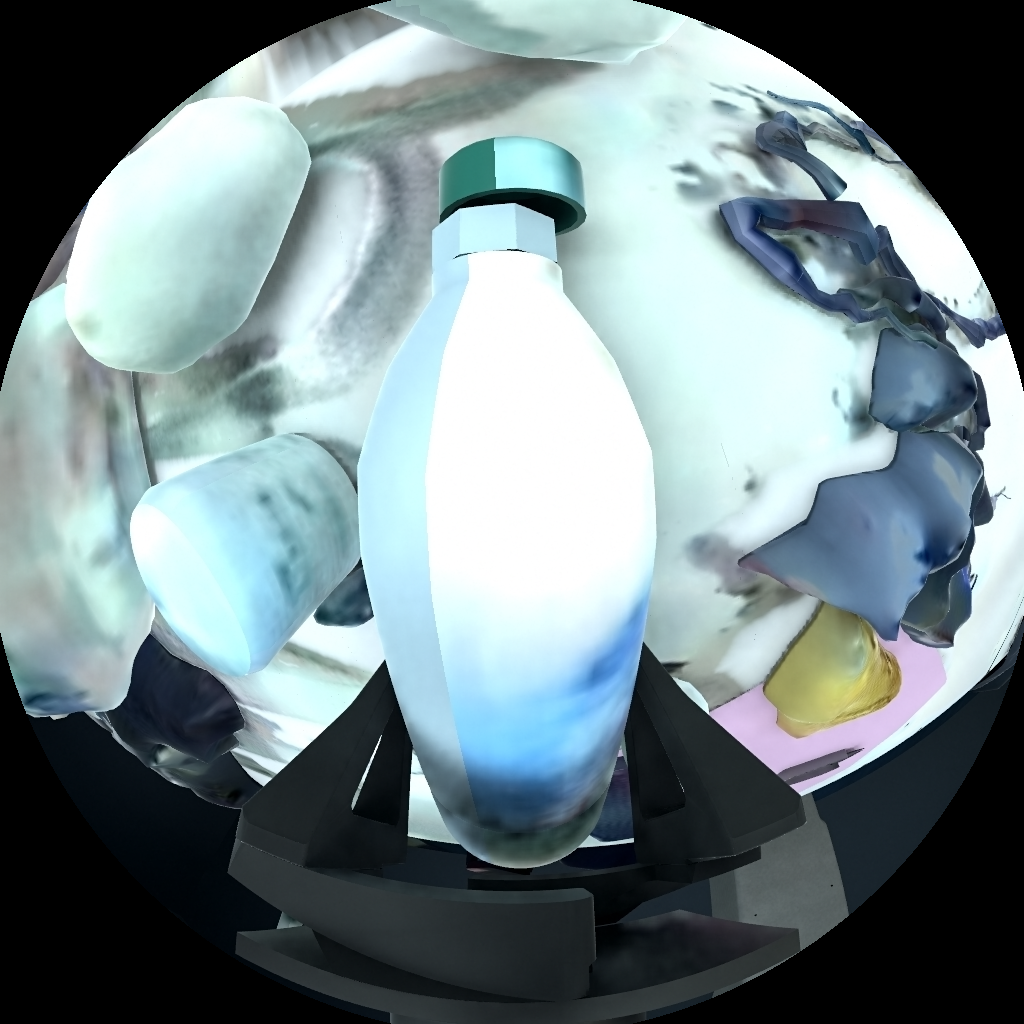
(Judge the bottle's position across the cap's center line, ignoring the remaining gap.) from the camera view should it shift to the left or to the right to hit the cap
to the right
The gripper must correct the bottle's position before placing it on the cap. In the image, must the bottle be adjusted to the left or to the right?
To the right
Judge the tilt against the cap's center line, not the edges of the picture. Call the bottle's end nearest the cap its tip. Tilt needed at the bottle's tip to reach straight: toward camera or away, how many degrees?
Toward, 6°
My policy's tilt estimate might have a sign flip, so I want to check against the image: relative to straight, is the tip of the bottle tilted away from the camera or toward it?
The tip is tilted away from the camera.
